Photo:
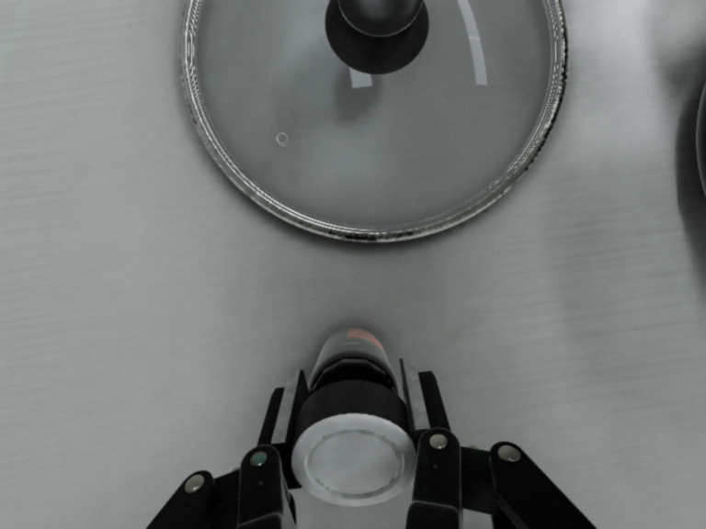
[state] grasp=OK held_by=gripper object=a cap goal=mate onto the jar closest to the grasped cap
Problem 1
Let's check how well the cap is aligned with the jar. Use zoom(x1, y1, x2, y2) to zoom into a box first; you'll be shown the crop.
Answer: zoom(260, 330, 450, 520)
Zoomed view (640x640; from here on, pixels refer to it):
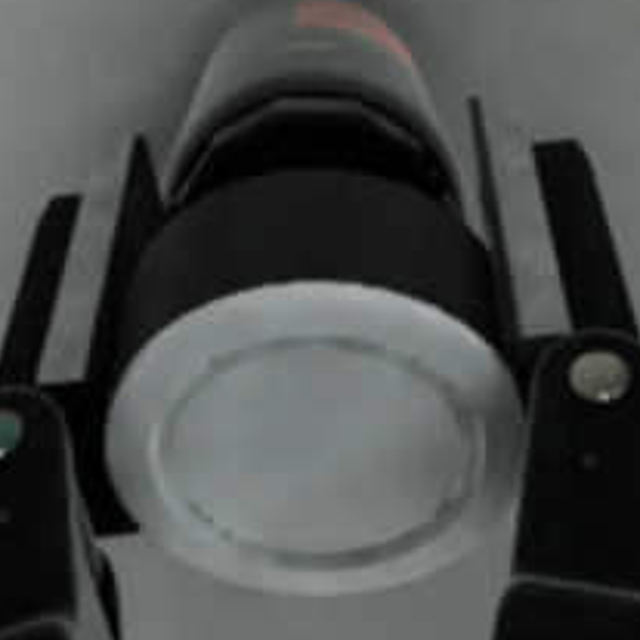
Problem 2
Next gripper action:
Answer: Swing the cap's rear end 25° towards the camera, pivoting on its leading end. Shift the cap 1.7 mm towards the camera. Then slide it straight on.
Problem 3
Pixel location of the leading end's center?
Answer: (317, 318)
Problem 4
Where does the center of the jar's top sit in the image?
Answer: (314, 256)
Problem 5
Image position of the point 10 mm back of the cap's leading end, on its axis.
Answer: (317, 397)
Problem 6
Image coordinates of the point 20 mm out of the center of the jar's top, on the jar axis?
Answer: (316, 323)
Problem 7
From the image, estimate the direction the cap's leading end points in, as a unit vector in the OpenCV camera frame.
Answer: [0.00, -0.40, 0.92]
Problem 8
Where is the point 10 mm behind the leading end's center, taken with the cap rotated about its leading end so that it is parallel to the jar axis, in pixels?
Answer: (318, 358)
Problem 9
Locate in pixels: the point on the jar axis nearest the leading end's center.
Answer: (315, 303)
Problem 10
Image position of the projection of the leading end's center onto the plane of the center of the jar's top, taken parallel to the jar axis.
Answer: (316, 270)
